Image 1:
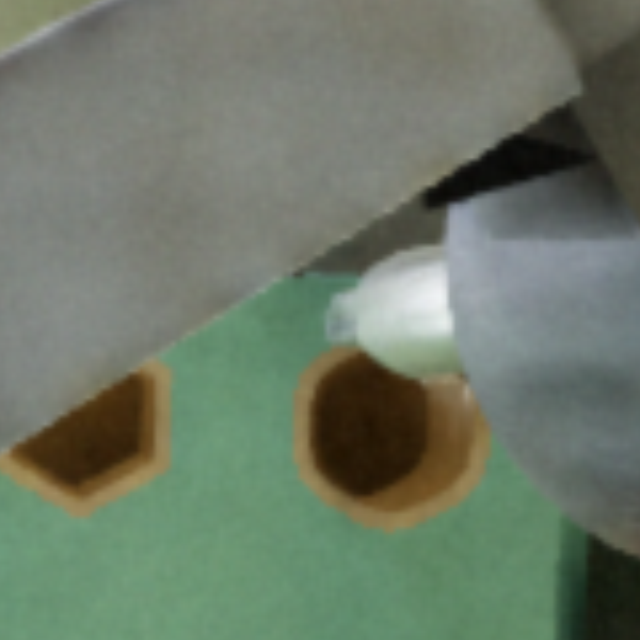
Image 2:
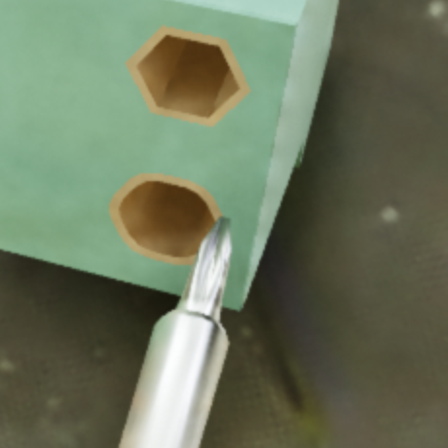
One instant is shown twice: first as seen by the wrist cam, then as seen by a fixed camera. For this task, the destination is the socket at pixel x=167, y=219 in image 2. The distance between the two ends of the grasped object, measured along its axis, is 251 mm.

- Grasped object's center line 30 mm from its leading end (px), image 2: x=172, y=406

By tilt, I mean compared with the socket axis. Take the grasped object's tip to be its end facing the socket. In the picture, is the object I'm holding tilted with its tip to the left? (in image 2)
Yes

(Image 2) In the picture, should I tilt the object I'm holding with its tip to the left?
No
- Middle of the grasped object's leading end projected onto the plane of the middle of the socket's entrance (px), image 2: x=230, y=205
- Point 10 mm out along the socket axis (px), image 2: x=147, y=267
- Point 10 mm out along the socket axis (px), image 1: x=406, y=429
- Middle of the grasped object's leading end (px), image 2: x=225, y=217

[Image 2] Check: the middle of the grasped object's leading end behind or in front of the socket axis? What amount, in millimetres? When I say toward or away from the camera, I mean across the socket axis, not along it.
In front, 6.8 mm

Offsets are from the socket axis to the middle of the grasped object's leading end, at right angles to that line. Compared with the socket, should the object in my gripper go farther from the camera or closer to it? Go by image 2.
It should go farther from the camera.
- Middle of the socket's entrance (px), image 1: x=391, y=426
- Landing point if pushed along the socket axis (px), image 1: x=328, y=325
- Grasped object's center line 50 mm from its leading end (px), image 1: x=574, y=285

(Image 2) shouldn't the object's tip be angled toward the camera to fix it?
no

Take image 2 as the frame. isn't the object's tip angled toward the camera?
yes
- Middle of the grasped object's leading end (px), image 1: x=331, y=324
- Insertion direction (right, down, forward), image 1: [-0.12, 0.11, 0.99]
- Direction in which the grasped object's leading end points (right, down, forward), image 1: [-0.35, 0.14, 0.93]
